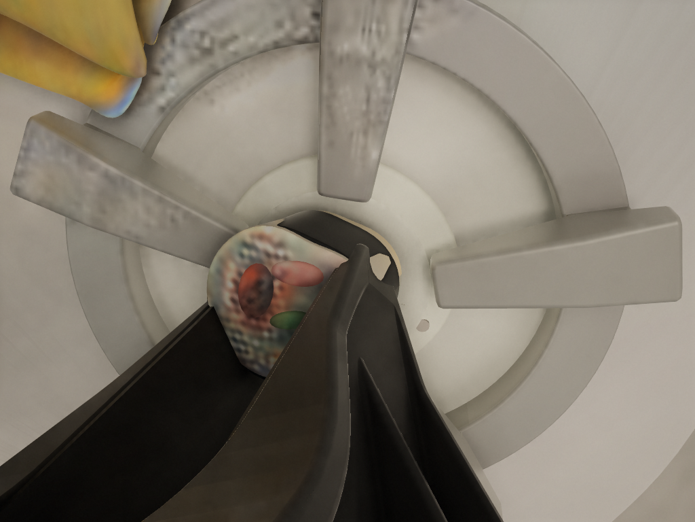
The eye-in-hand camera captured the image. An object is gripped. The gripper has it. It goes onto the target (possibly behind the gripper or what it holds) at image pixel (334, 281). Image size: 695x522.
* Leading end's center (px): (333, 281)
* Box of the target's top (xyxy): [242, 190, 430, 363]
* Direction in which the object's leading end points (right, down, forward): [0.27, -0.34, 0.90]
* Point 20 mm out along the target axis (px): (321, 325)
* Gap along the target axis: 4.0 mm
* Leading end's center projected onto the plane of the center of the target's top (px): (335, 273)
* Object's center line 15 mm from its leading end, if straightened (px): (323, 313)
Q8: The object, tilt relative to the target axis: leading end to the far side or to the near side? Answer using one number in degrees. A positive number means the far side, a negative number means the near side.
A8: 1
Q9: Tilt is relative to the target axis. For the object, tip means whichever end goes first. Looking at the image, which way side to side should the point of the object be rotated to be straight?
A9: Left
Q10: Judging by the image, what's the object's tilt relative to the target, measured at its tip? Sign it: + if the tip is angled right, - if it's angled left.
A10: 10°
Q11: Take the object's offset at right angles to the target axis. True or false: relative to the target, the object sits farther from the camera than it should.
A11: False
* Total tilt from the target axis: 10 degrees
